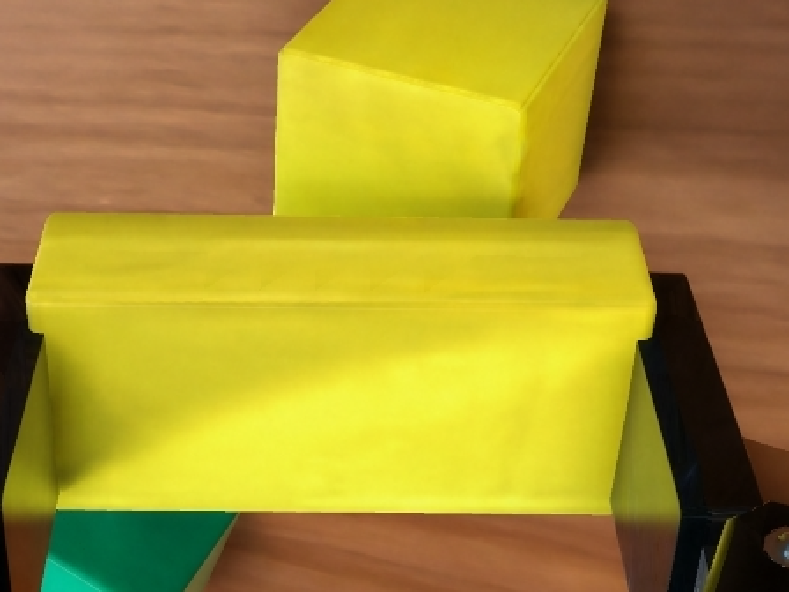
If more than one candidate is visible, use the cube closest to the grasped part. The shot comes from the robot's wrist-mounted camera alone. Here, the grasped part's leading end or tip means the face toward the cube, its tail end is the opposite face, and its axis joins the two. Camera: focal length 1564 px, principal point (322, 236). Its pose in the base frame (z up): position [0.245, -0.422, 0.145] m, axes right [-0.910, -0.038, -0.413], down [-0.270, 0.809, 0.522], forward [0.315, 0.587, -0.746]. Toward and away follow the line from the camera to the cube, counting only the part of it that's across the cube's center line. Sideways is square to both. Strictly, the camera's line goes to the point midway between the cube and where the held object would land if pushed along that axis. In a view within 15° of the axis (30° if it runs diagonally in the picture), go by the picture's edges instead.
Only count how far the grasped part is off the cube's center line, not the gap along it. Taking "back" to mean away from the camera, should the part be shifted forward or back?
forward
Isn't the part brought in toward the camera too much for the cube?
No
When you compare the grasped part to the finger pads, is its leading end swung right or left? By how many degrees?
0°
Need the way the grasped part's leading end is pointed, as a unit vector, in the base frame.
[0.42, 0.01, -0.91]
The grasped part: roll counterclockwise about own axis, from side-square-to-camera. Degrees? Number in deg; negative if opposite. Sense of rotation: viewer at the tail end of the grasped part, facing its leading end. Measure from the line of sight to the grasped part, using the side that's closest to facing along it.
-2
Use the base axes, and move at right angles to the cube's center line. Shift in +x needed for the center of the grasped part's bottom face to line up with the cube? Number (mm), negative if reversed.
1
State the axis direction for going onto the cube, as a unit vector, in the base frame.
[0.00, 0.00, -1.00]
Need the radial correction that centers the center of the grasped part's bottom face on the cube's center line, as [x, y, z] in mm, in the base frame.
[0.6, -8.9, 0.0]
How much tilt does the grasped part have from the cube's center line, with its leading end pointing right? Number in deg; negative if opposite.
-22
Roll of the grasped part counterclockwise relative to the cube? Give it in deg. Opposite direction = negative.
0
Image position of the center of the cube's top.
(388, 187)
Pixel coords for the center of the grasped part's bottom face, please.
(338, 322)
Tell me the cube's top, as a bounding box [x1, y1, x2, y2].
[268, 41, 527, 326]
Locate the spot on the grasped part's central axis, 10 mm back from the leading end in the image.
(339, 383)
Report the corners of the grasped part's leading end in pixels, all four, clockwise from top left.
(45, 207), (636, 215), (602, 426), (67, 419)
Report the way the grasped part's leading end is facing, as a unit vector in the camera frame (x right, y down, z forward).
[0.00, -0.58, 0.82]
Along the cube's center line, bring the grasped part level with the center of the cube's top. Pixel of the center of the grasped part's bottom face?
(388, 253)
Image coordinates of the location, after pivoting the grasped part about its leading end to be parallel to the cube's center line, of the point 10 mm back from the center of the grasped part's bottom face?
(298, 377)
